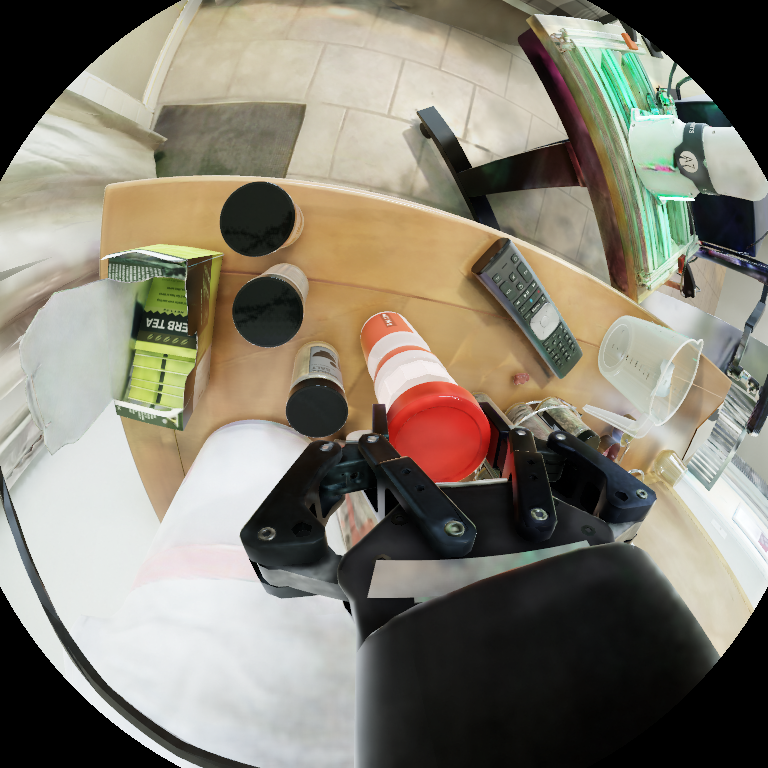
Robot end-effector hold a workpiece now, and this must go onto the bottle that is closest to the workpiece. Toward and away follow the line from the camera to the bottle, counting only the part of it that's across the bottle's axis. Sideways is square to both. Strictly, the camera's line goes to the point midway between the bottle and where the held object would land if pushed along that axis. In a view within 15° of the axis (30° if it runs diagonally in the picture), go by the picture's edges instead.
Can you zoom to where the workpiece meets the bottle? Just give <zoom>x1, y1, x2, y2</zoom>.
<zoom>350, 330, 530, 510</zoom>
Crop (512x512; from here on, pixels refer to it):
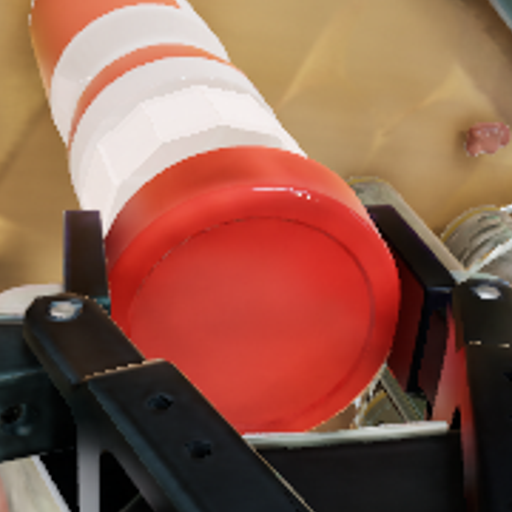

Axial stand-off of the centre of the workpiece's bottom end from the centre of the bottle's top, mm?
16.2 mm

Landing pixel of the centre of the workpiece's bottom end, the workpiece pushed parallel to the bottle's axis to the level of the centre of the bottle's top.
[213, 231]

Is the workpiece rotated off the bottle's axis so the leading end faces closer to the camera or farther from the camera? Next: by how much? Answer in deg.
Farther, 13°

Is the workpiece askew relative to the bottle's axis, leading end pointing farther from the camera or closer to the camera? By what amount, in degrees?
Farther, 13°

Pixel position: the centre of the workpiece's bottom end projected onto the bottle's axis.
[236, 270]

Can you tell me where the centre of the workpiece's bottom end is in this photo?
[239, 278]

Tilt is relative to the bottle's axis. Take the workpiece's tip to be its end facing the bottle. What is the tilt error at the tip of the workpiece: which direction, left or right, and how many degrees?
Right, 6°

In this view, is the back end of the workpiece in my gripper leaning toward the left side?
Yes

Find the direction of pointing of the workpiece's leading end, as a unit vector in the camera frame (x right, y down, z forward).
[0.02, -0.34, 0.94]

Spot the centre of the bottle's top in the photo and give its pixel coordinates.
[211, 224]

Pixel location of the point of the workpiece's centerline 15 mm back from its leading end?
[250, 318]

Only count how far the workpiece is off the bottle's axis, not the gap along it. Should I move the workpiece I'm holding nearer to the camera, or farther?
I should move it nearer.

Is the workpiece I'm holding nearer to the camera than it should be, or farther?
It's farther than it should be.

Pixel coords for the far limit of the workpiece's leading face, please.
[290, 379]

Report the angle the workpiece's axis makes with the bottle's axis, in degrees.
15°
